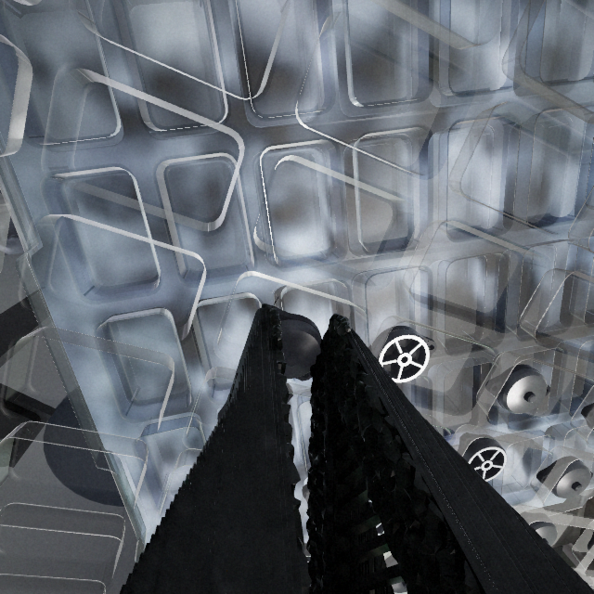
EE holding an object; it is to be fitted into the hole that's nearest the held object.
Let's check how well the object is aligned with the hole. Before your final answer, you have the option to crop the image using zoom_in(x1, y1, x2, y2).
zoom_in(150, 220, 490, 560)
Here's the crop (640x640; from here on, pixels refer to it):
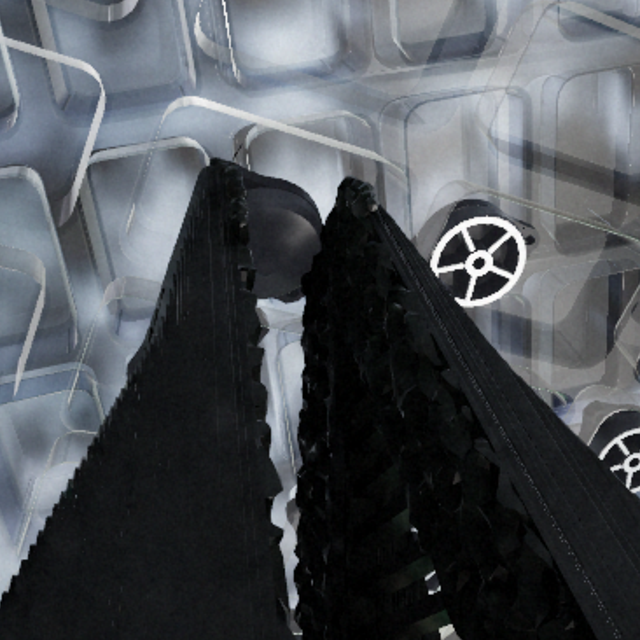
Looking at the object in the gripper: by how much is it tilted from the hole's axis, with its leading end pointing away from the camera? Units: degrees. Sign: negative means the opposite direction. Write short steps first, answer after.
If it were straight, the object would be seen about 28° from end-on
It's seen about 37° from end-on
Its back end leans 37 - 28 = 9° further from the camera, so its leading end points nearer to the camera
=> -9
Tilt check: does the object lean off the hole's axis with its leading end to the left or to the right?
Right
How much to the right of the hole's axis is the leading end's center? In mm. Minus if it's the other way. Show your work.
Leading end at x=258, y=230, hole at x=272, y=213
Gap along the axis ≈ 4.5 mm
Pushed straight in, it lands at x=254, y=217
Its miss has a component of 18.4 px to the left
Scale that way ≈ 6.41 px/mm
Offset = 18.4 / 6.41 = 2.9 mm
=> -2.9
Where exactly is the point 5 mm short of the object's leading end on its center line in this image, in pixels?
x=262, y=251
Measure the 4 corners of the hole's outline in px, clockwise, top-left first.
x=168, y=95, x=422, y=173, x=360, y=313, x=115, y=255
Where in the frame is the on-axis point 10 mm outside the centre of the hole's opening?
x=284, y=243
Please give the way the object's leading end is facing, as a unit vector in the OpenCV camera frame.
[-0.14, -0.49, 0.86]
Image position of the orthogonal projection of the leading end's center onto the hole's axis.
x=277, y=226
